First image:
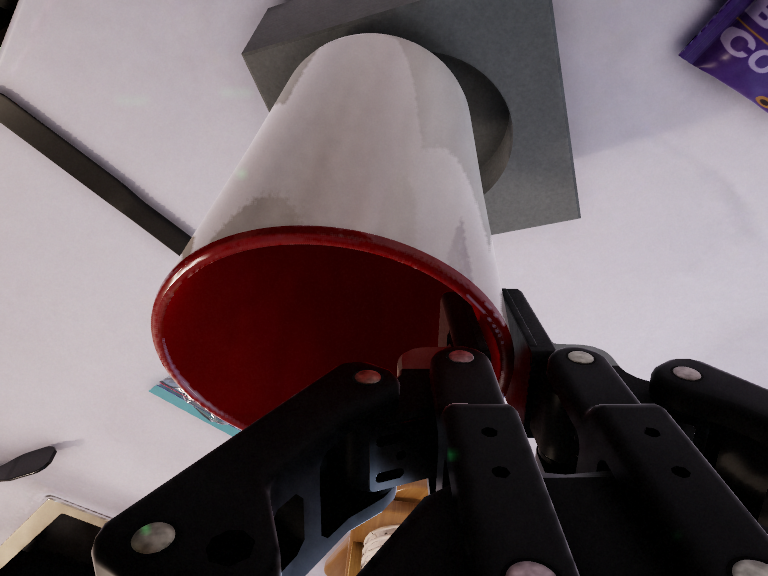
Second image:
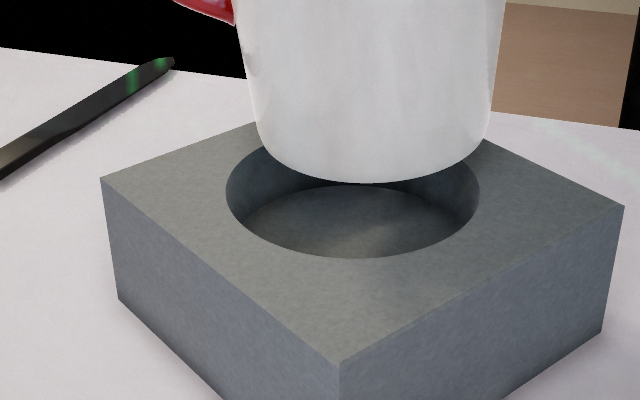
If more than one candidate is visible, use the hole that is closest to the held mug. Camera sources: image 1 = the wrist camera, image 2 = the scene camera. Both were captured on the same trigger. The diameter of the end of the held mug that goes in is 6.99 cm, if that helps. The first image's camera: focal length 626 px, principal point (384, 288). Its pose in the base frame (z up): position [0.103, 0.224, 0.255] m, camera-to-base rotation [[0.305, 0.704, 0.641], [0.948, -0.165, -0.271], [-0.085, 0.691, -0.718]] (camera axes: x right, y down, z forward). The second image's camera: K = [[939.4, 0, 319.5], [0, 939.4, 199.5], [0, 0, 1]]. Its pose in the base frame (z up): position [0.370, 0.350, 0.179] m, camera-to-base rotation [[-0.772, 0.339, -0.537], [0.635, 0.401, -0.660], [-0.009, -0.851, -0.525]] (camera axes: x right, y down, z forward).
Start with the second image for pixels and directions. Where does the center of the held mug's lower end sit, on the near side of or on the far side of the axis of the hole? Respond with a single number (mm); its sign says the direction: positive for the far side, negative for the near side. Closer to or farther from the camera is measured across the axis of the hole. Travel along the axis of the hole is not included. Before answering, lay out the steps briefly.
The second image: leading end at (372, 126), hole at (352, 185)
The first image: leading end at (376, 121), hole at (418, 142)
Let g be the gap along the axis, d the offset away from the second image's camera, and s the offset to the right in the second image
s ≈ 5.4 mm
In the second image it looks 17.4 mm out along the axis: 0.86 g + 0.51 d - 0.01 s = 17.4
In the first image it looks -15.8 mm across the axis (right is positive): -0.93 d + 0.38 s = -15.8
Solving: g = 8.9 mm, d = 19.2 mm
Answer: 19.2

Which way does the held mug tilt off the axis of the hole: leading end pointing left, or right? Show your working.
Leading end at (372, 126)
30 mm back along its center line: (369, 29)
If it were straight, that would be at (374, 28)
The difference has a component of 5.3 px left
At about 3.64 px/mm, that's 5.3 / 3.64 = 1.5 mm
Its rear end leans asin(1.5 / 30) = 3° that way, so its leading end points right
Answer: Right

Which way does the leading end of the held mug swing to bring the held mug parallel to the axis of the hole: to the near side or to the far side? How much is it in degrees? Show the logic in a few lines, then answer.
Leading end at (372, 126)
30 mm back along its center line: (369, 29)
If it were straight, that would be at (374, 28)
The difference has a component of 0.6 px to the near side
At about 1.35 px/mm, that's 0.6 / 1.35 = 0.4 mm
Its rear end leans asin(0.4 / 30) = 1° that way, so its leading end points to the far side
Answer: Near side, 1°
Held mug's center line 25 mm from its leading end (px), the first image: (368, 163)
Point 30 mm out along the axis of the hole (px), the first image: (414, 187)
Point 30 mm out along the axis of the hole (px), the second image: (353, 87)
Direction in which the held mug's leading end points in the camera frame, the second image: [0.06, 0.84, 0.53]
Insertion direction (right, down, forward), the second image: [0.01, 0.85, 0.52]
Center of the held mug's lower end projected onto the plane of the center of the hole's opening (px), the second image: (371, 152)
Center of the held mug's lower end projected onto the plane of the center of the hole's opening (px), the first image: (378, 109)
